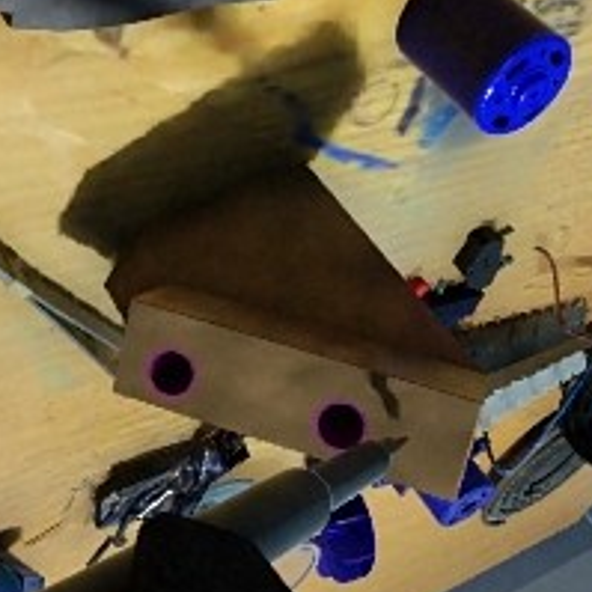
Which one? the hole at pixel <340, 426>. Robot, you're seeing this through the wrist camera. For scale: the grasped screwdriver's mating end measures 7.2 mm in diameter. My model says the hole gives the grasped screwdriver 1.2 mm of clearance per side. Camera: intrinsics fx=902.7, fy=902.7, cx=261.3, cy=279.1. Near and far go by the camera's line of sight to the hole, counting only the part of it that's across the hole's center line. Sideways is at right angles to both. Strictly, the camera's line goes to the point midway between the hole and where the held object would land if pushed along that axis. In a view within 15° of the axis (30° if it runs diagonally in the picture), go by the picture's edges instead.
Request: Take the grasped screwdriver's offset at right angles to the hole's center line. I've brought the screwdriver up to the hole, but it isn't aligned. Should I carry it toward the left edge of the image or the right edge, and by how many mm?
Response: The left edge, 12.5 mm
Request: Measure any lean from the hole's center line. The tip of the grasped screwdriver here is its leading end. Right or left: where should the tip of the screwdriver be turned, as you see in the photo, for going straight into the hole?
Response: left
